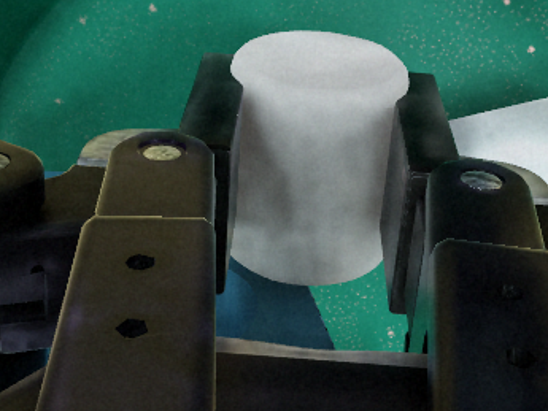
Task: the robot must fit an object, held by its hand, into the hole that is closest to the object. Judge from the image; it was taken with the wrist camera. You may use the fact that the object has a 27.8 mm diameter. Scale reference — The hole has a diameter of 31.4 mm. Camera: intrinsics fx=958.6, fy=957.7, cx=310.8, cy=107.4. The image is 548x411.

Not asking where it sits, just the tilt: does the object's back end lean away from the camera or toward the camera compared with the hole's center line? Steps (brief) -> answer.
If it were straight, the object would be seen about 64° from end-on
It's seen about 57° from end-on
Its back end leans 64 - 57 = 7° toward the camera, so its leading end points away from the camera
Answer: Toward
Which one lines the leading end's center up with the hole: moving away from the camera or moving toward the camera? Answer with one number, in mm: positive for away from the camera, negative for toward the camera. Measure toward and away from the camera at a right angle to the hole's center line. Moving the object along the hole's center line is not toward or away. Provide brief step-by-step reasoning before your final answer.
Leading end at [304, 241], hole at [152, 300]
Gap along the axis ≈ 4.3 mm
Pushed straight in, it lands at [301, 264]
Its miss has a component of 45.3 px away from the camera
Scale that way ≈ 3.1 px/mm
Offset = 45.3 / 3.1 = 14.6 mm
Answer: -14.6
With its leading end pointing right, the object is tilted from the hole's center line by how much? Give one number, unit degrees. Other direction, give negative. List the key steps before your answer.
Leading end at [304, 241]
30 mm back along its center line: [320, 73]
If it were straight, that would be at [322, 65]
The difference has a component of 3.1 px left
At about 6.55 px/mm, that's 3.1 / 6.55 = 0.5 mm
Its back end leans asin(0.5 / 30) = 1° that way, so its leading end points right
Answer: 1
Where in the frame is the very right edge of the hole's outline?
[258, 307]
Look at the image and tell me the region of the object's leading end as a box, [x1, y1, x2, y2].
[220, 198, 387, 291]
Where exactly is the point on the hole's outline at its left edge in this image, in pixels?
[45, 294]
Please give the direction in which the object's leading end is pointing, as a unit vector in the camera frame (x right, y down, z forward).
[-0.08, 0.90, 0.42]
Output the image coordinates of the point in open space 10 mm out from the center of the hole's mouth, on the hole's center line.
[155, 240]
